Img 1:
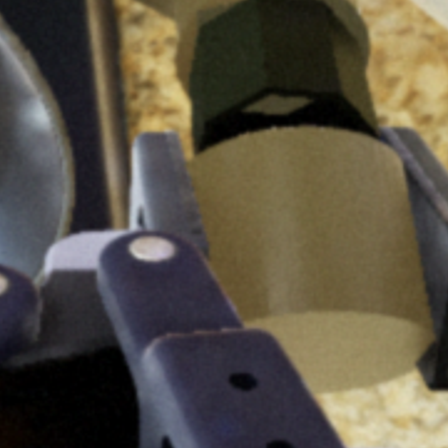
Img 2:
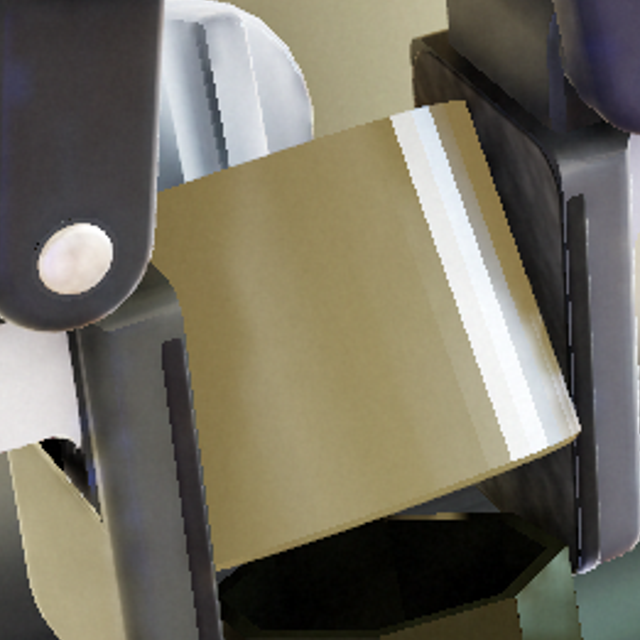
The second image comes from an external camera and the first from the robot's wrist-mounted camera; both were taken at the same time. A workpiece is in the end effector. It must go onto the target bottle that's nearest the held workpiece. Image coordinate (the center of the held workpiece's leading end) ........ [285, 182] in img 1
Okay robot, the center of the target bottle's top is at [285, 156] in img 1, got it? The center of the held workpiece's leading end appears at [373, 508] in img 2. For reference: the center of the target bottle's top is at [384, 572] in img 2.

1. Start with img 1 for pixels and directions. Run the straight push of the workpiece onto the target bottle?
No. Swing the workpiece's tail end 18° towards the camera, pivoting on its leading end. Then push it straight on.
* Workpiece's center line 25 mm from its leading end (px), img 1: [306, 354]
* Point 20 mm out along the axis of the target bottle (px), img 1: [300, 261]
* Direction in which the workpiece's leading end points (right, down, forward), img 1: [0.00, -0.86, 0.52]
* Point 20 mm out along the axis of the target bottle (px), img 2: [337, 307]
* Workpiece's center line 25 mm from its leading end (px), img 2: [254, 179]
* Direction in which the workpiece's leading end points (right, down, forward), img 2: [0.32, 0.94, 0.10]
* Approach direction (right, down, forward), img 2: [0.12, 0.94, 0.33]
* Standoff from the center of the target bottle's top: 4.6 mm
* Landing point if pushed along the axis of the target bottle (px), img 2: [384, 568]
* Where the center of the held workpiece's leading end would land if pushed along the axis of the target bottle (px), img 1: [282, 159]
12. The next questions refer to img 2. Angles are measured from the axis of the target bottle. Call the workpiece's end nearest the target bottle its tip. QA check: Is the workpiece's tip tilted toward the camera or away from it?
The tip is tilted 15° toward the camera.
